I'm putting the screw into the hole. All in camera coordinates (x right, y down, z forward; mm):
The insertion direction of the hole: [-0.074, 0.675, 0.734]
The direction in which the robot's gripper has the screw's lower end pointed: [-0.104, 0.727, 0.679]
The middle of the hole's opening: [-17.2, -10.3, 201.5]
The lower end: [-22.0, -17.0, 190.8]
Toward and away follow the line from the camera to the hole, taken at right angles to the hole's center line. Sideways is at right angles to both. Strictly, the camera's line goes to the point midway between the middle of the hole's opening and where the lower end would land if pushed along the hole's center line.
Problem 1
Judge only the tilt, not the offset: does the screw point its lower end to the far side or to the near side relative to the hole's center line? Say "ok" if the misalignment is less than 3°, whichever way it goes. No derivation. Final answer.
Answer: near side
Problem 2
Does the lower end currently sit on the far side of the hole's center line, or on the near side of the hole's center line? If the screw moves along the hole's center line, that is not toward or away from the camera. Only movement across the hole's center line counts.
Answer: near side
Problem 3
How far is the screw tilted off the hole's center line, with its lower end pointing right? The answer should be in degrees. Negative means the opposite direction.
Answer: -2
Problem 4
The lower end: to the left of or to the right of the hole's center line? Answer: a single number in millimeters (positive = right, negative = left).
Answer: -6
